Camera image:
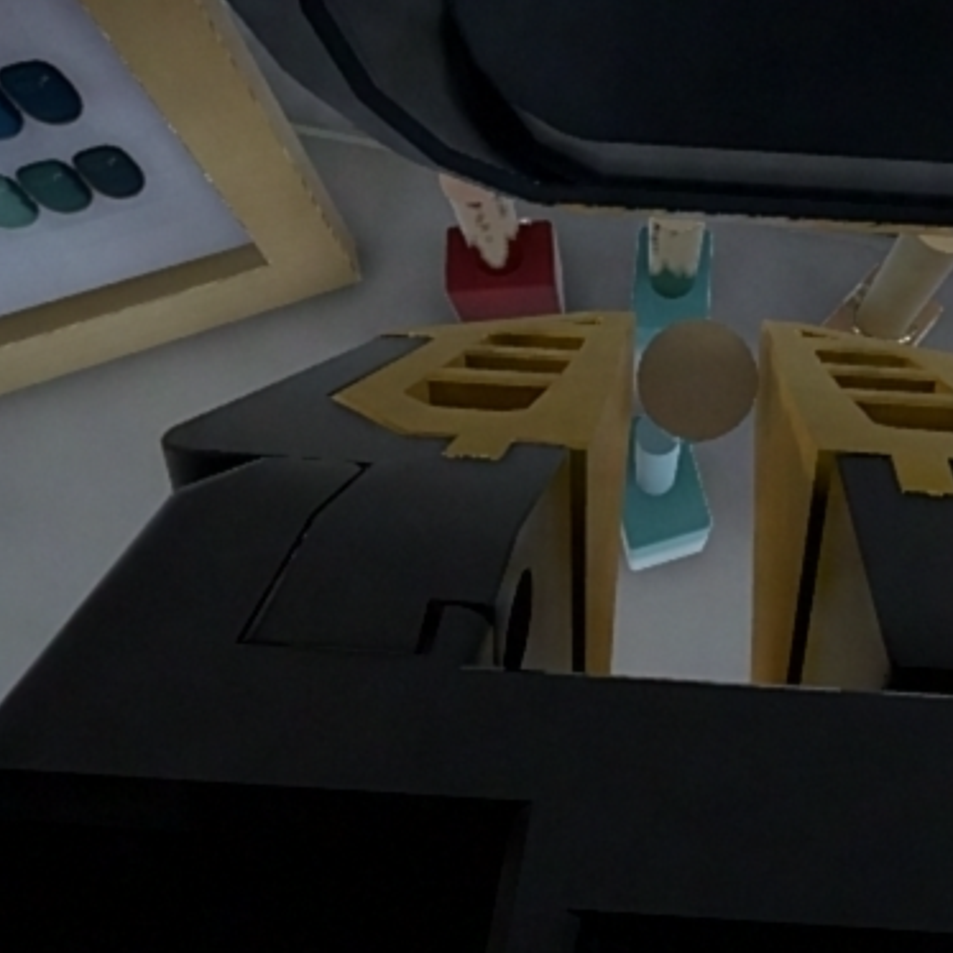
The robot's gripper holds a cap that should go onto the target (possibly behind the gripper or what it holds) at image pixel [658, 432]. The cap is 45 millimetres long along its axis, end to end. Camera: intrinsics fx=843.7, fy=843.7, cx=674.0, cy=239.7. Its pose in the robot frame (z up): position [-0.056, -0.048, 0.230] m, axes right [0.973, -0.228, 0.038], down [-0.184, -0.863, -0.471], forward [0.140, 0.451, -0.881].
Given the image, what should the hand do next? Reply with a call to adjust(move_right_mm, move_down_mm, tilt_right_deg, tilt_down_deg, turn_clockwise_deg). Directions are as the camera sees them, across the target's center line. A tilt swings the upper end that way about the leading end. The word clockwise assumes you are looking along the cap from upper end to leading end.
adjust(-4.7, -2.9, 2, -13, 0)
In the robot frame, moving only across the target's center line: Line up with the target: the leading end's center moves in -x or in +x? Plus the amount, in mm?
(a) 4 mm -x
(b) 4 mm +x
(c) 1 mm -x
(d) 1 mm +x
a
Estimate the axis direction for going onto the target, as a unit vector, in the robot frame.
[0.00, 0.00, -1.00]
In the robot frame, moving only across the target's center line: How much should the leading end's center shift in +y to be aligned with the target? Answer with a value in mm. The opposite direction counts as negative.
4
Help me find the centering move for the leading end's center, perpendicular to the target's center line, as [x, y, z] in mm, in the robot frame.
[-3.9, 3.9, 0.0]
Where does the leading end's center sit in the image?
(688, 407)
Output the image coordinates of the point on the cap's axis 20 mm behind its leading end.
(692, 396)
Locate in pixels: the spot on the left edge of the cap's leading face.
(652, 406)
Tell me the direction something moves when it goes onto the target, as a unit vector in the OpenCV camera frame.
[-0.04, 0.47, 0.88]
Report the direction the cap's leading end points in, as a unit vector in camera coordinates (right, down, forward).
[-0.01, 0.27, 0.96]
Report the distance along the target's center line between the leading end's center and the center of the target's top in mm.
27 mm
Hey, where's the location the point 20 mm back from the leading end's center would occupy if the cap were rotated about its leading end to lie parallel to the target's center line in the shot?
(695, 367)
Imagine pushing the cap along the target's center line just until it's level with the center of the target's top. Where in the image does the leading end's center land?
(681, 447)
